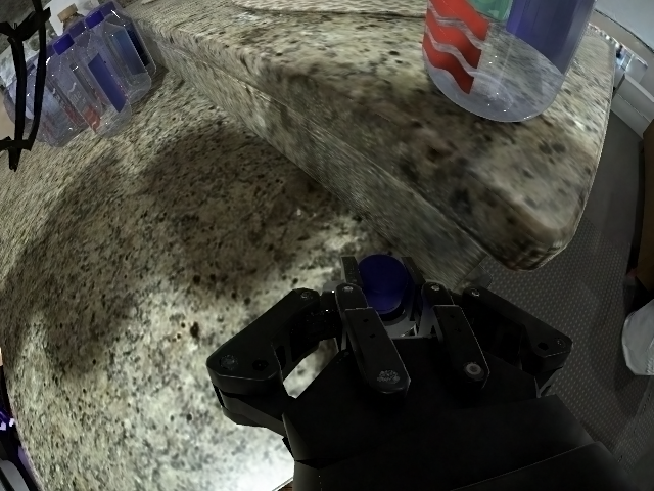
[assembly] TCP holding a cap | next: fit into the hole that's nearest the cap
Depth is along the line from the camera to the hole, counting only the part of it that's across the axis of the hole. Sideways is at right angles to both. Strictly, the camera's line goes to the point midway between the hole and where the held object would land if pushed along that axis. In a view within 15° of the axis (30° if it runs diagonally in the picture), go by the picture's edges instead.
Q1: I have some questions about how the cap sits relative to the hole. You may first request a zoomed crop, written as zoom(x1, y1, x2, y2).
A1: zoom(330, 250, 440, 360)
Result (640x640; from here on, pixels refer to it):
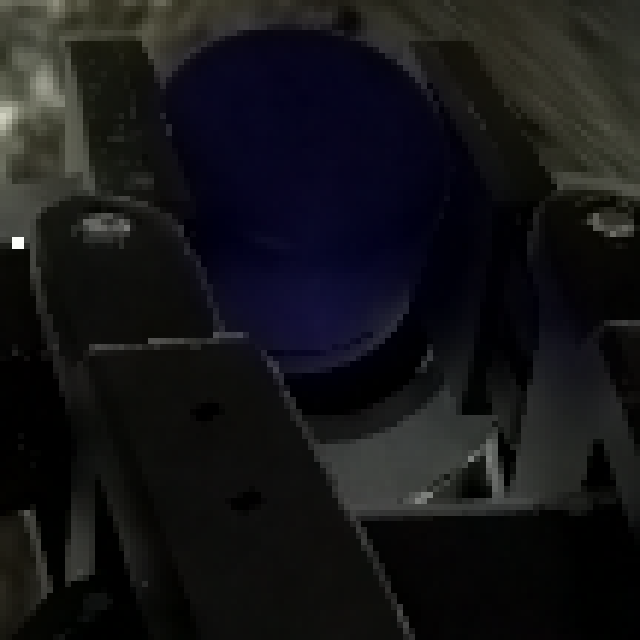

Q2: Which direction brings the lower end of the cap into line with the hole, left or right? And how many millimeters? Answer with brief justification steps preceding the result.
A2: Leading end at (274, 252), hole at (317, 282)
Gap along the axis ≈ 17.8 mm
Pushed straight in, it lands at (260, 298)
Its miss has a component of 48.2 px left
Scale that way ≈ 8.94 px/mm
Offset = 48.2 / 8.94 = 5.4 mm
Answer: right, 5.4 mm

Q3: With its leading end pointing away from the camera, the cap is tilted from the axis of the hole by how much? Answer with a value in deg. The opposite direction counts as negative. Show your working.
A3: If it were straight, the cap would be seen about 17° from end-on
It's seen about 36° from end-on
Its top leans 36 - 17 = 19° away from the camera, so its leading end points toward the camera
Answer: -19

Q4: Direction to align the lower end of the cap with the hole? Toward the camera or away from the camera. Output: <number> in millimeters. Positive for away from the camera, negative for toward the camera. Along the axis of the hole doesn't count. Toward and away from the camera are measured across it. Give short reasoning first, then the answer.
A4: Leading end at (274, 252), hole at (317, 282)
Gap along the axis ≈ 17.8 mm
Pushed straight in, it lands at (260, 298)
Its miss has a component of 33.8 px toward the camera
Scale that way ≈ 8.65 px/mm
Offset = 33.8 / 8.65 = 3.9 mm
Answer: 3.9

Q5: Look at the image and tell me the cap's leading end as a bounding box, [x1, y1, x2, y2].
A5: [130, 140, 415, 376]

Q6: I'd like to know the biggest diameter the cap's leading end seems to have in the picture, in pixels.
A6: 288 px

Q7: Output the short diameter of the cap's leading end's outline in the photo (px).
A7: 232 px

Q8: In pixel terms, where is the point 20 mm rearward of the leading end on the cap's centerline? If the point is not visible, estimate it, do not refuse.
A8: (304, 126)

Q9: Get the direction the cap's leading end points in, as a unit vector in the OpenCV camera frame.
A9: [0.00, 0.70, 0.71]

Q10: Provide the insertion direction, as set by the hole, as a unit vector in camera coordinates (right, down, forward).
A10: [0.08, 0.44, 0.89]

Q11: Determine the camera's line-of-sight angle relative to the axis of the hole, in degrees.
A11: 17 degrees

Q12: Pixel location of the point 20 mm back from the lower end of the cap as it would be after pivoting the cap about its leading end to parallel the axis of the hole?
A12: (293, 188)
